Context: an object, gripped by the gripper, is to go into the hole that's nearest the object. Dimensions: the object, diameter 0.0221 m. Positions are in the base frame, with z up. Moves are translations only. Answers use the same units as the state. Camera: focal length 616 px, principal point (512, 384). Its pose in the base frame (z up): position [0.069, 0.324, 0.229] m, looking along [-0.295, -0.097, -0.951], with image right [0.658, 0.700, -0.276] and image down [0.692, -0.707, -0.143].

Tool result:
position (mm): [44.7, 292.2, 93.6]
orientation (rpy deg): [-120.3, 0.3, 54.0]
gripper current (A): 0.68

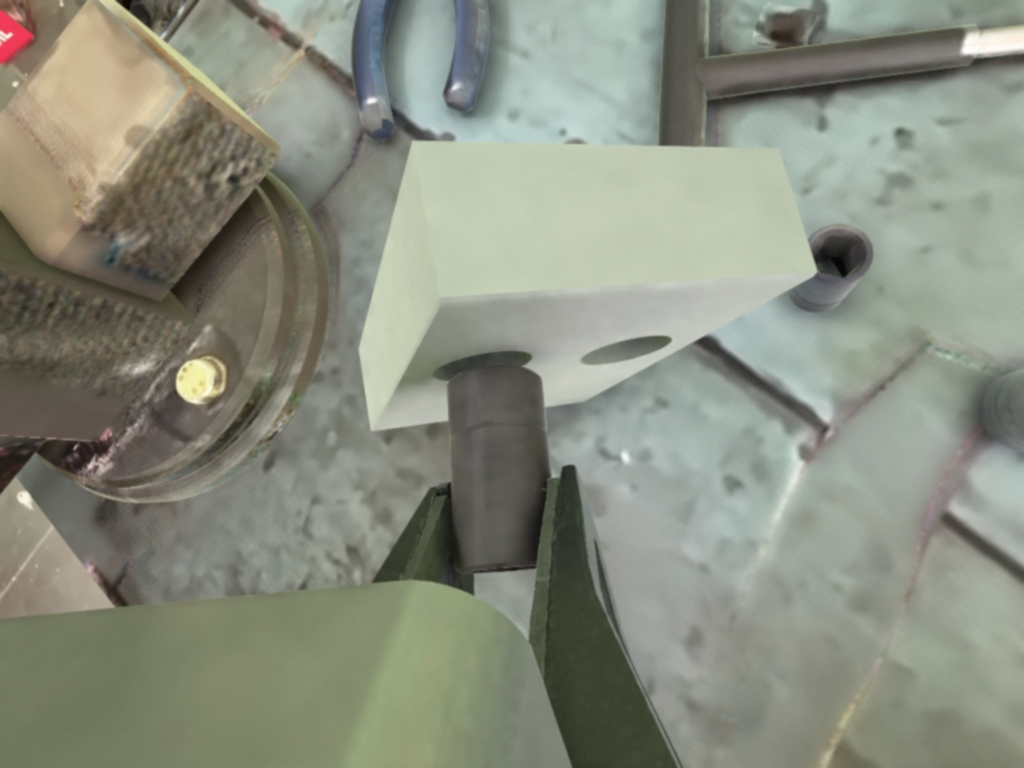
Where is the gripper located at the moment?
[44.7, 292.2, 93.6]

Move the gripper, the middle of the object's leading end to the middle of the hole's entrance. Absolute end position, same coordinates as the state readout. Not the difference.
[39.7, 292.2, 92.0]
